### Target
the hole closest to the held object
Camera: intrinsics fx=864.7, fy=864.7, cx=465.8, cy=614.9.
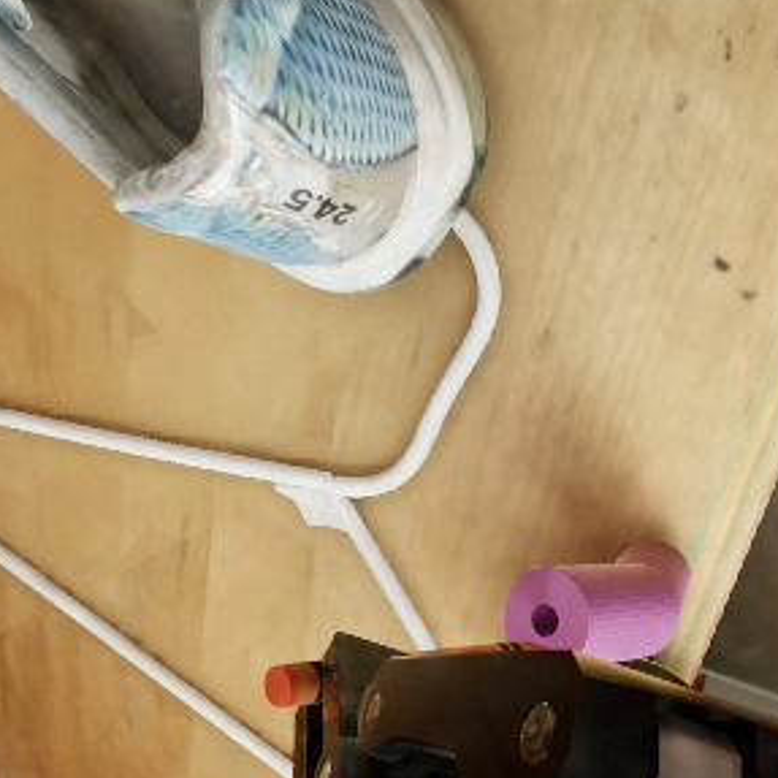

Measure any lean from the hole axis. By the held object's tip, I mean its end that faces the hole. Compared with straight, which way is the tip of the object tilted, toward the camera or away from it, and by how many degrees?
Away from the camera, 2°

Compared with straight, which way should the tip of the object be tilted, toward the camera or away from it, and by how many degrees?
Toward the camera, 2°

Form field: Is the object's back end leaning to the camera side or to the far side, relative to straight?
The back end leans 2° to the camera side.

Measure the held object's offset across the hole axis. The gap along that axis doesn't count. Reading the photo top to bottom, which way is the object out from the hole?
Toward the bottom

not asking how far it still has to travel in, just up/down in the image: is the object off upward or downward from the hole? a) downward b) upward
a

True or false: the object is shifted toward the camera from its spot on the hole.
True

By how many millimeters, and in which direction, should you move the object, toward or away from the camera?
2.6 mm away from the camera
